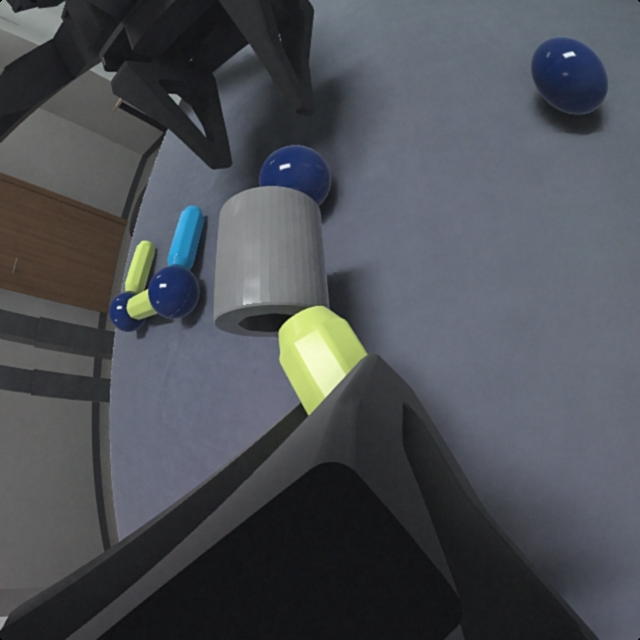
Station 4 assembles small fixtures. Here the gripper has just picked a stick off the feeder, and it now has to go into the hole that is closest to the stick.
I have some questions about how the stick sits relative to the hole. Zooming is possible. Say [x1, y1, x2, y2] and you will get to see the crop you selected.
[200, 240, 420, 460]
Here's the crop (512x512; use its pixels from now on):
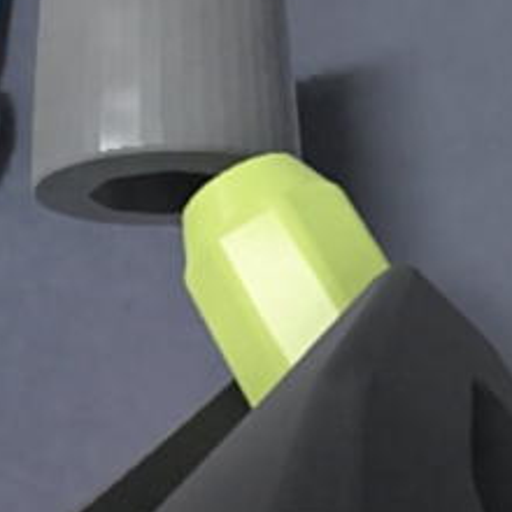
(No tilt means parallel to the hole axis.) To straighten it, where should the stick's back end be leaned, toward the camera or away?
It should be leaned away from the camera.
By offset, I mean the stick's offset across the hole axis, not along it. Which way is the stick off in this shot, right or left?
It's off to the right.
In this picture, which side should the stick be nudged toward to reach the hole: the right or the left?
It should be nudged toward the left.
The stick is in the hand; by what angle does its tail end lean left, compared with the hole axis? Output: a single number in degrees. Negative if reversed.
-24
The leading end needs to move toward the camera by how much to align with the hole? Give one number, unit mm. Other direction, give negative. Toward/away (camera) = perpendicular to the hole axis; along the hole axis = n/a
-14
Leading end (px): (239, 191)
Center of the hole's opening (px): (167, 194)
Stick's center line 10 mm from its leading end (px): (285, 270)
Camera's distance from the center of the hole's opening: 9.1 cm
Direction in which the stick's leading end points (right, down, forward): [-0.48, -0.80, 0.36]
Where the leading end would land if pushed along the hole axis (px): (237, 156)
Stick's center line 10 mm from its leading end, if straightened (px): (245, 284)
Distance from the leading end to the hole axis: 16 mm
